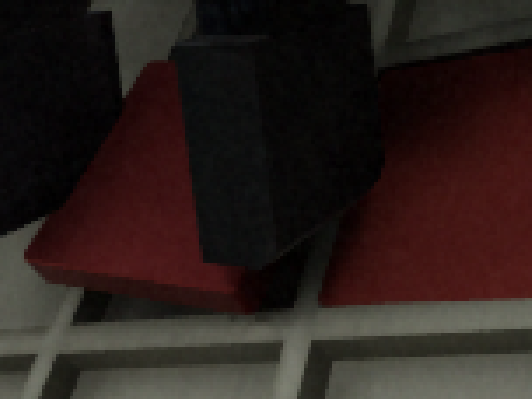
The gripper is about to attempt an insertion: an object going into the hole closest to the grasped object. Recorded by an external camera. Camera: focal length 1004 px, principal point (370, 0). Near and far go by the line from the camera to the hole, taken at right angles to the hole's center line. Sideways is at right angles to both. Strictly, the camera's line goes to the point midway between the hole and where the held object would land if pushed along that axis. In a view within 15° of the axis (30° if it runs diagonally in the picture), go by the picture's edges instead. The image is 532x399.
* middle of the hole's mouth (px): (217, 194)
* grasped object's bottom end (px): (203, 182)
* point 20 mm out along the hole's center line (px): (91, 69)
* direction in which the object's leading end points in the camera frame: [0.36, 0.71, 0.60]
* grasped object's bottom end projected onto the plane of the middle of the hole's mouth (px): (216, 195)

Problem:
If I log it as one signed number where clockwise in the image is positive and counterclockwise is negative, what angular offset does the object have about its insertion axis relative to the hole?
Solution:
8°

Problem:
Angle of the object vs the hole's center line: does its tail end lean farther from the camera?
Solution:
no

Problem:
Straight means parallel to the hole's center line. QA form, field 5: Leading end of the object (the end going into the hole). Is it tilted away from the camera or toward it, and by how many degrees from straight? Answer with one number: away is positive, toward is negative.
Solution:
4°

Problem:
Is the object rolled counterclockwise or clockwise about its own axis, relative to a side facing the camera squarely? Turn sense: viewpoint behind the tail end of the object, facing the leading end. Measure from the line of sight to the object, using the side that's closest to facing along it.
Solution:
counterclockwise
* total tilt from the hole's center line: 7°
